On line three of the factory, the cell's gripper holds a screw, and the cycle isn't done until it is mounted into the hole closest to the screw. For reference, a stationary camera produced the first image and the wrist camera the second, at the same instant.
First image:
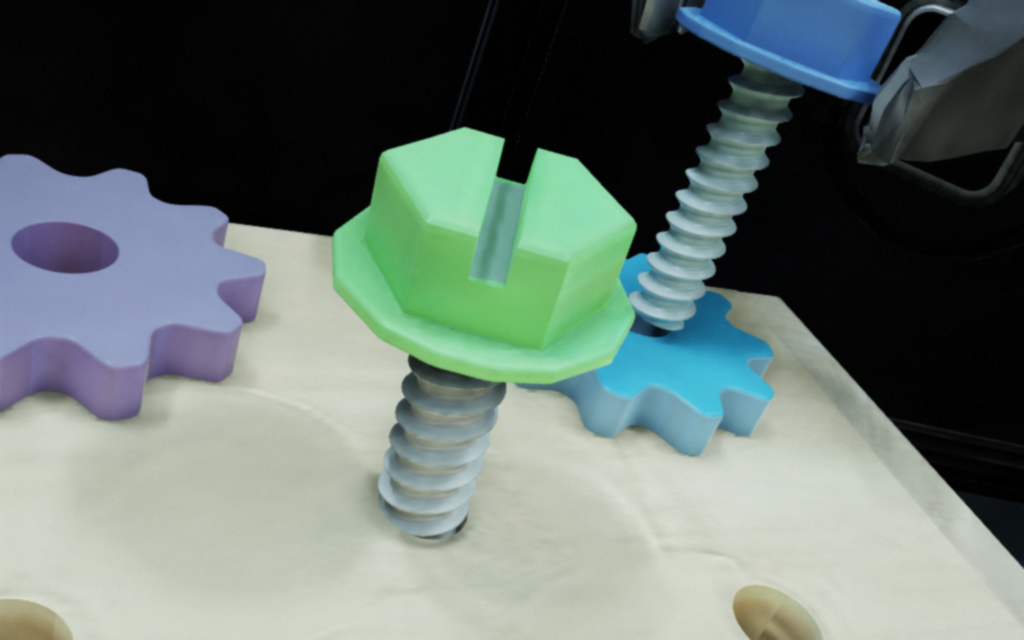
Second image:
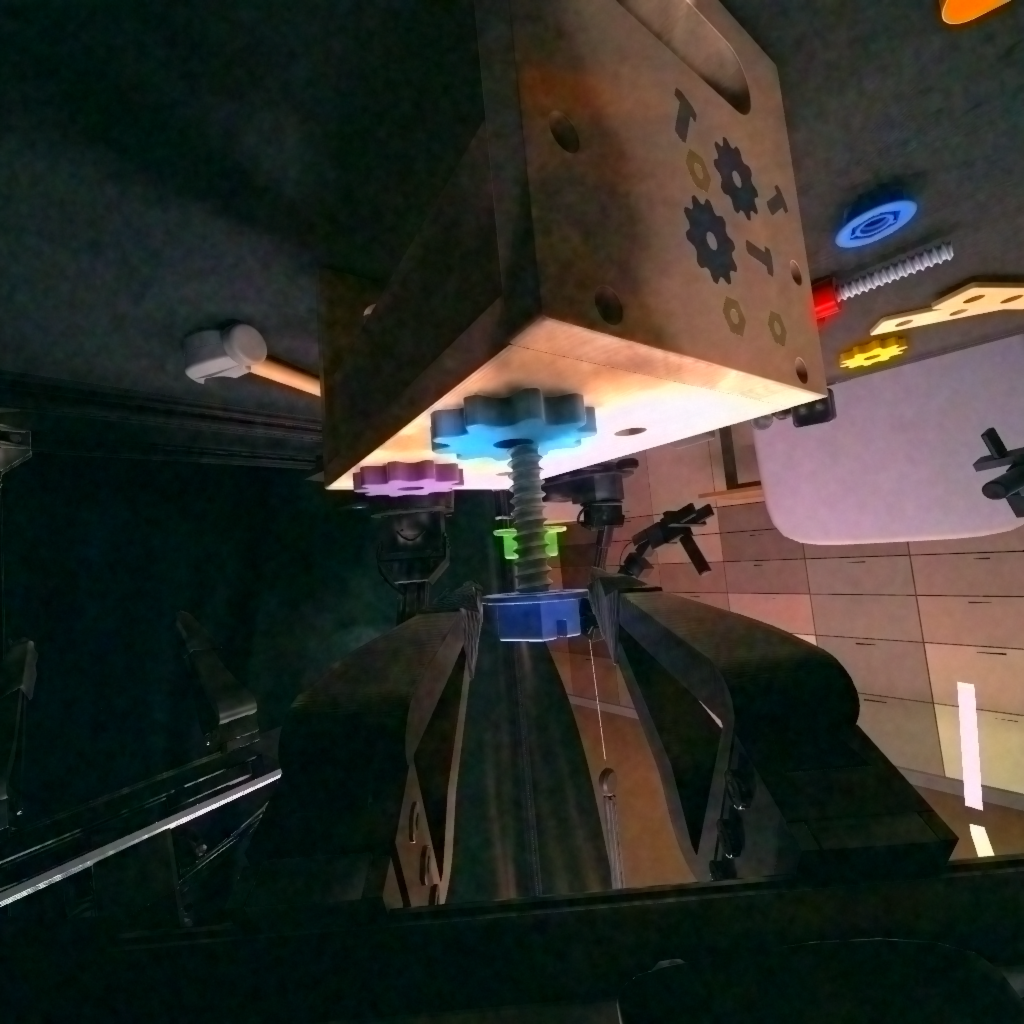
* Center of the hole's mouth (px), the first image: (636, 314)
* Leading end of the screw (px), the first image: (653, 315)
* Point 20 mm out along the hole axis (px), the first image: (681, 216)
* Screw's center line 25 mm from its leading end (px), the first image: (714, 186)
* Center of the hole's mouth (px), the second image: (513, 443)
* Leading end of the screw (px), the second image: (522, 447)
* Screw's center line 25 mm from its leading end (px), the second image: (528, 523)
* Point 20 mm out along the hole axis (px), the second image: (518, 504)
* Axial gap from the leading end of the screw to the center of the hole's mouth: 1.6 mm
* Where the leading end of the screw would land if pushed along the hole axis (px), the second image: (522, 443)
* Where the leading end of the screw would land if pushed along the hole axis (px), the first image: (650, 322)

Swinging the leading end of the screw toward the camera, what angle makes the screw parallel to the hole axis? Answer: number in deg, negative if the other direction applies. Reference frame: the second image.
4

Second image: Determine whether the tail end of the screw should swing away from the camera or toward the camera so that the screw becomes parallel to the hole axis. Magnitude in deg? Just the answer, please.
Away, 4°

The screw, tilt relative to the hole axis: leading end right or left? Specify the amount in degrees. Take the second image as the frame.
Right, 1°

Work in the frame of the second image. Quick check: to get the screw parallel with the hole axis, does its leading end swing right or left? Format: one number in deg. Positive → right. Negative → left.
-1
